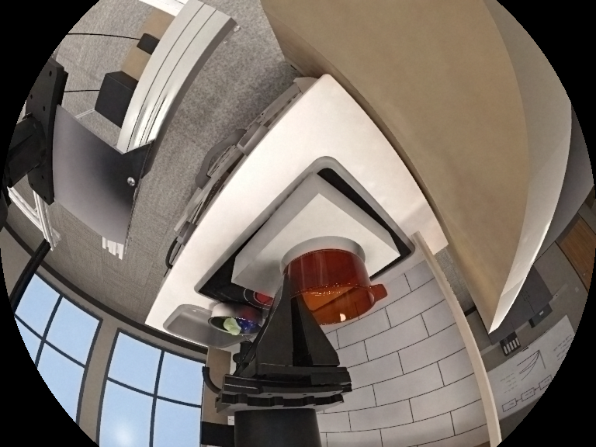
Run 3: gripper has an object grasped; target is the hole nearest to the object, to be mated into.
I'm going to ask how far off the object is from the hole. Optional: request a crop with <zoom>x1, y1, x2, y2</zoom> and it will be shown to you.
<zoom>260, 200, 400, 340</zoom>
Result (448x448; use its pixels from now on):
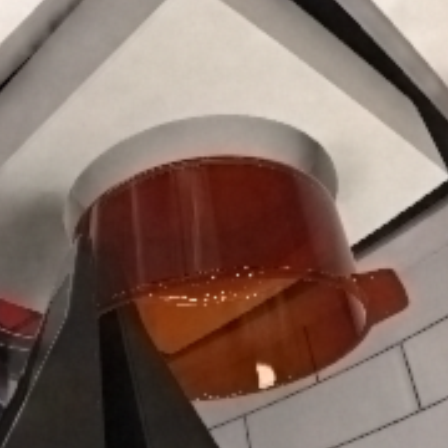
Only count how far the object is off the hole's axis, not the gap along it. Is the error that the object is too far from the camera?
Yes
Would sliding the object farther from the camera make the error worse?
Yes
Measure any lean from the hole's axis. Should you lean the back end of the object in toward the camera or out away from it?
toward
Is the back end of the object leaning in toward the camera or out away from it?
away
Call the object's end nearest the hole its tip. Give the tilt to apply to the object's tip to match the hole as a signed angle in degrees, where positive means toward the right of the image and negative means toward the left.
-2°
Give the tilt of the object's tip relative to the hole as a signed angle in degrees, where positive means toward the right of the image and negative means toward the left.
+2°
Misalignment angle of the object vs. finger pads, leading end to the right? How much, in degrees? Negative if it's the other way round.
-1
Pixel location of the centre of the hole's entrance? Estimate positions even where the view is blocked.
(203, 214)
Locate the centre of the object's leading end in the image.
(205, 235)
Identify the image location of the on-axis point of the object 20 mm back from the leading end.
(212, 292)
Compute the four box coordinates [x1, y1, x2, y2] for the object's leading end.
[74, 150, 332, 295]
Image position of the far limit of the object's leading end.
(215, 293)
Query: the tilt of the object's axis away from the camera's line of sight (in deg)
57
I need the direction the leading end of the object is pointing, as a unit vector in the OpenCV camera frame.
[-0.03, -0.68, 0.73]
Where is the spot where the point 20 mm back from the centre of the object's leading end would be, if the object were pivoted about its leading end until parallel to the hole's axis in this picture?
(214, 290)
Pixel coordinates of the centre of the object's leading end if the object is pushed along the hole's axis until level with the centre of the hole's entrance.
(204, 227)
